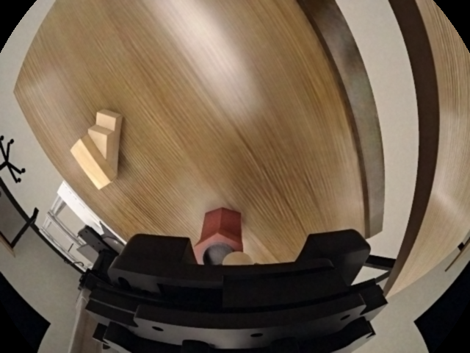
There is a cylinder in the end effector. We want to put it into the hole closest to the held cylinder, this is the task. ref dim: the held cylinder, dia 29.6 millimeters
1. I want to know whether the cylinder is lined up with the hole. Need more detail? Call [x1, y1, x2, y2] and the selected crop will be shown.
[190, 210, 300, 320]
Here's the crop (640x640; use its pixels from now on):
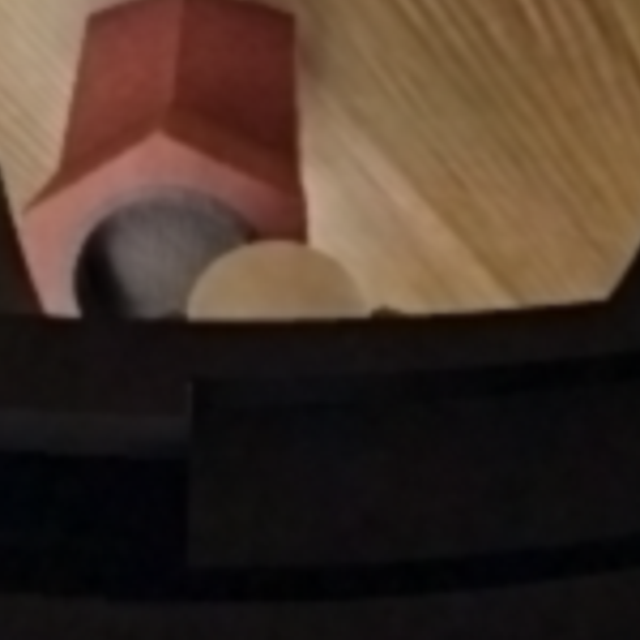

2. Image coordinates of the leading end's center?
(277, 320)

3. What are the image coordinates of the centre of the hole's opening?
(167, 289)

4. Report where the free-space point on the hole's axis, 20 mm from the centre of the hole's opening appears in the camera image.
(158, 328)

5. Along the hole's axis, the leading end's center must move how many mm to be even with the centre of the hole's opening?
12.5 mm

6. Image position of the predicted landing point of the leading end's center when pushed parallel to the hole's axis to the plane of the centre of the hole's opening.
(274, 296)

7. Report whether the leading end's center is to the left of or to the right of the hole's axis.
right

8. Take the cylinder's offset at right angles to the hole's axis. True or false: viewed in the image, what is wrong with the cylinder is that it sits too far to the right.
True

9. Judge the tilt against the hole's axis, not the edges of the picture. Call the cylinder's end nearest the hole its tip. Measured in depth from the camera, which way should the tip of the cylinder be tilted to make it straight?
Away from the camera

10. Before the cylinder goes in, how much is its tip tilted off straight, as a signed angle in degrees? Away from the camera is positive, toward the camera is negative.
-7.7°

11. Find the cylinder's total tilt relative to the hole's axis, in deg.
7.7 degrees
